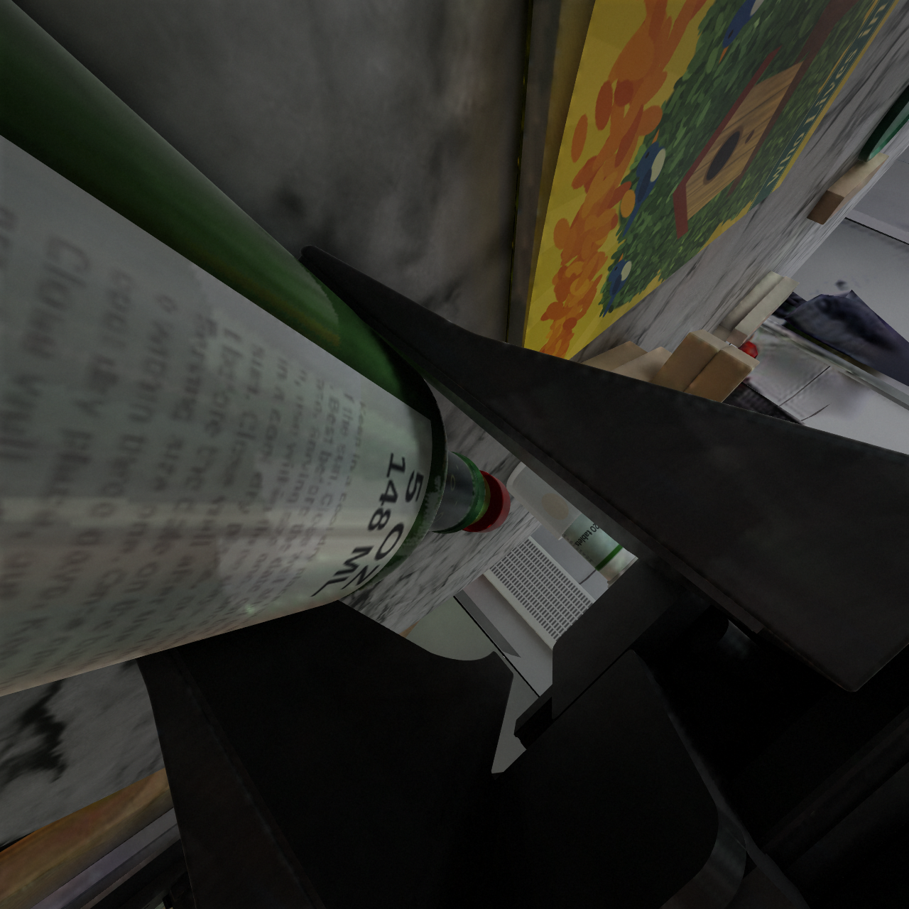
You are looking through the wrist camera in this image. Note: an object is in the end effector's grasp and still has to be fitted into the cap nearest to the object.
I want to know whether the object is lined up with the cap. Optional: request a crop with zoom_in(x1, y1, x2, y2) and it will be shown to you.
zoom_in(280, 370, 510, 600)
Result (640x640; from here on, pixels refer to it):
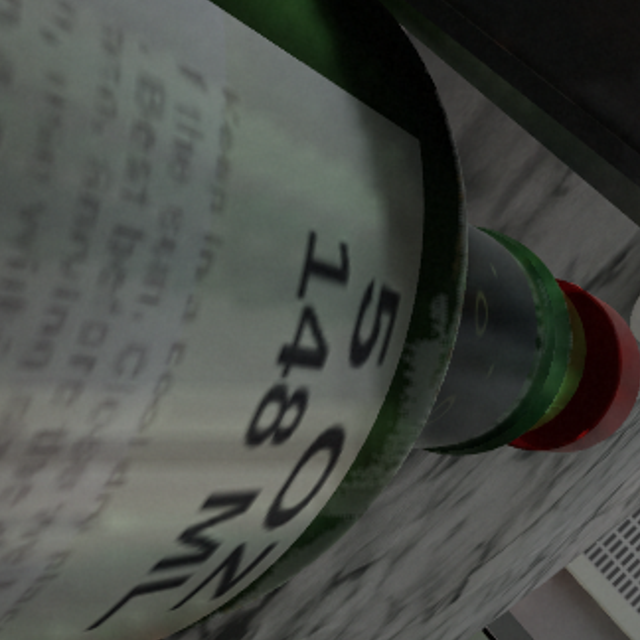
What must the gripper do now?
Move the object 3.8 mm towards the camera. Then slide it straight in.
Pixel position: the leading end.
(504, 350)
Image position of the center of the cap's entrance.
(536, 362)
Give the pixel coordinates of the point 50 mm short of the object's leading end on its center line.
(336, 309)
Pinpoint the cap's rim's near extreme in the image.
(615, 387)
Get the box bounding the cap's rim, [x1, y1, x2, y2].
[458, 279, 618, 447]
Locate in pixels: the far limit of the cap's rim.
(461, 338)
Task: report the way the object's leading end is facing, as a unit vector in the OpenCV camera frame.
[0.32, 0.17, 0.93]
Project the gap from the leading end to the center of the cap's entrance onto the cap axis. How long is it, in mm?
3.0 mm
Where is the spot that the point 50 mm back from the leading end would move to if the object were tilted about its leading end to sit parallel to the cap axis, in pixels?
(333, 295)
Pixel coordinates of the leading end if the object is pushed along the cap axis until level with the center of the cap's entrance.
(511, 352)
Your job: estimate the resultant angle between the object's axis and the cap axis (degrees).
2°
